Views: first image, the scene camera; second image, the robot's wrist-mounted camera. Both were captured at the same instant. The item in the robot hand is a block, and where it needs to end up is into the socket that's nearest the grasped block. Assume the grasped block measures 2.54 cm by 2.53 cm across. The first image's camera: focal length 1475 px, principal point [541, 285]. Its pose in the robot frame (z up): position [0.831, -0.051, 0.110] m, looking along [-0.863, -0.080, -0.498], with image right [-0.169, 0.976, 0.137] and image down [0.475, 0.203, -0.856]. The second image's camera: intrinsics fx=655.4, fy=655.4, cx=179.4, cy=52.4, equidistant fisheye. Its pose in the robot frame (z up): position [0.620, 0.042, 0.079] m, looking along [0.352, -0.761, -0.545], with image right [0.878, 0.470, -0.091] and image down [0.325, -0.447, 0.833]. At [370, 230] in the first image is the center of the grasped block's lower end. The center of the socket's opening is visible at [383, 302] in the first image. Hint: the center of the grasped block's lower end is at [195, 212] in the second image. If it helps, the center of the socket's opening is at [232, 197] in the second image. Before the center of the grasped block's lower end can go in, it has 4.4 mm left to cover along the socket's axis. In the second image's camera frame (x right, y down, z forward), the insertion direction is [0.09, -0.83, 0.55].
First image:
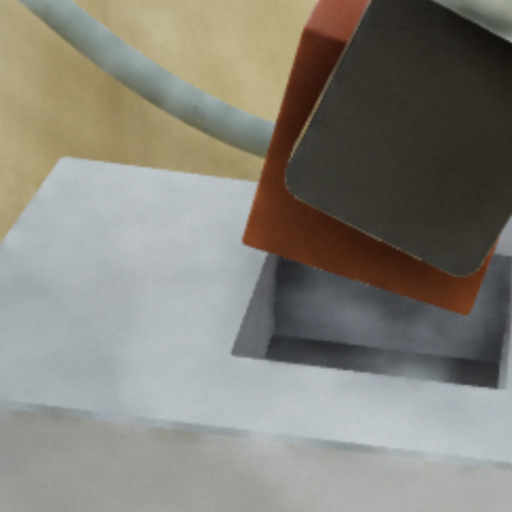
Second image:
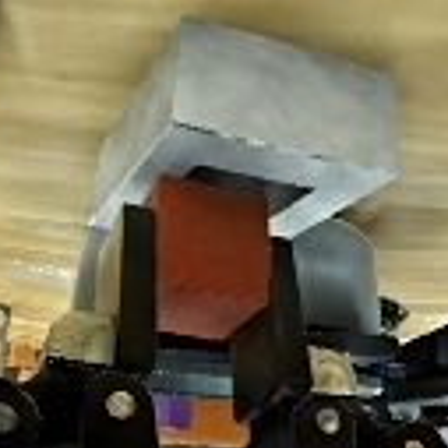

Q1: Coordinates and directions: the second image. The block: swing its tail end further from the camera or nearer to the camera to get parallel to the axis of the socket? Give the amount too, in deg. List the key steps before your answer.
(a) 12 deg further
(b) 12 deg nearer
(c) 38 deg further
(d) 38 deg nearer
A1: If it were straight, the block would be seen about 71° from end-on
It's seen about 59° from end-on
Its tail end leans 71 - 59 = 12° nearer to the camera, so its leading end points further from the camera
Final answer: a

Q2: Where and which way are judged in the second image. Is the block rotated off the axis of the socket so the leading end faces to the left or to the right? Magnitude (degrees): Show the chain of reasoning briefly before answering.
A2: Leading end at [195, 212]
20 mm back along its center line: [191, 292]
If it were straight, that would be at [187, 297]
The difference has a component of 4.4 px to the right
At about 4.64 px/mm, that's 4.4 / 4.64 = 0.9 mm
Its tail end leans asin(0.9 / 20) = 3° that way, so its leading end points to the left
Final answer: left, 3 deg

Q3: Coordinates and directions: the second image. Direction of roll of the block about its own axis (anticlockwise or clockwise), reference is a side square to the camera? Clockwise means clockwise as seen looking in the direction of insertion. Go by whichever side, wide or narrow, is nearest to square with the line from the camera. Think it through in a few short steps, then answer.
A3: Across its leading end, its midline runs from [142, 200] to [244, 224]
Square to the camera, that would run from [140, 210] to [250, 214]
So it's rolled about 21° clockwise
Final answer: clockwise
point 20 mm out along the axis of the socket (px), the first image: [400, 137]
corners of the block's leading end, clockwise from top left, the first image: [282, 150], [482, 216], [468, 319], [239, 245]
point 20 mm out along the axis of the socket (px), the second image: [227, 281]
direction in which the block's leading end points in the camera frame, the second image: [0.05, -0.71, 0.70]
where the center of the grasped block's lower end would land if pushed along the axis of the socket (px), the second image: [196, 195]
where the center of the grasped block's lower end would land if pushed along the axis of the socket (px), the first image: [367, 263]
